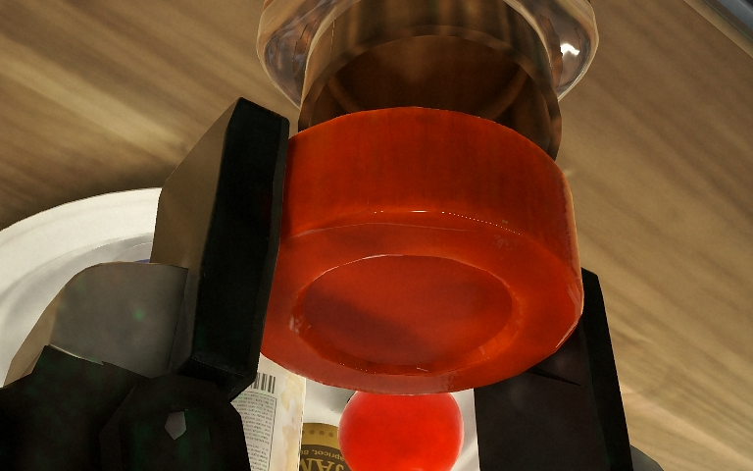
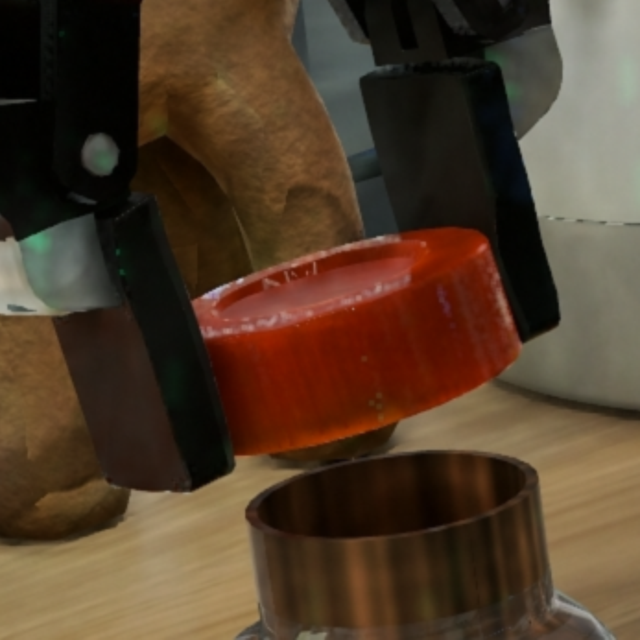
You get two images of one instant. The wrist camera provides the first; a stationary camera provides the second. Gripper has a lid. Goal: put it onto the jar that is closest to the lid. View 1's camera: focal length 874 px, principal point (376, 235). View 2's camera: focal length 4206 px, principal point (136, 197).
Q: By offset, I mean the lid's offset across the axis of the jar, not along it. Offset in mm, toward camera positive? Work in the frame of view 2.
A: -4 mm

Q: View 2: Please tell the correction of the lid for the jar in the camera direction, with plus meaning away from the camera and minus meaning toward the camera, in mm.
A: -4 mm

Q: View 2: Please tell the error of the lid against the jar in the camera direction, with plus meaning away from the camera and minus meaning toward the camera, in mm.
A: +4 mm

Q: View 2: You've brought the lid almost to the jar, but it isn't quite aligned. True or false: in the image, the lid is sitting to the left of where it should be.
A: True

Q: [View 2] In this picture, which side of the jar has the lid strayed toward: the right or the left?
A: It has strayed toward the left.

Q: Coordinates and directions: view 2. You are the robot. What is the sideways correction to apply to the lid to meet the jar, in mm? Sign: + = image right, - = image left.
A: +3 mm

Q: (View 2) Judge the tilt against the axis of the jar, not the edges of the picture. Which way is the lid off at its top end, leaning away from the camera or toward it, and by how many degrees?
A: Away from the camera, 2.7°

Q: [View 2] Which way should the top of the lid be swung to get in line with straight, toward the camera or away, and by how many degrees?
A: Toward the camera, 2.7°

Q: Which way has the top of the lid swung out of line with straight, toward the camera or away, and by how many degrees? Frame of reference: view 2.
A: Away from the camera, 2.7°

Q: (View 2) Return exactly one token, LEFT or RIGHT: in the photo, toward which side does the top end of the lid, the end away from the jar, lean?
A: LEFT

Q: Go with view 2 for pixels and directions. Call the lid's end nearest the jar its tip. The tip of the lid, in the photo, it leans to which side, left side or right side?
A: right

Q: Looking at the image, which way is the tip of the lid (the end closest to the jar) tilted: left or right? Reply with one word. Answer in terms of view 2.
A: right
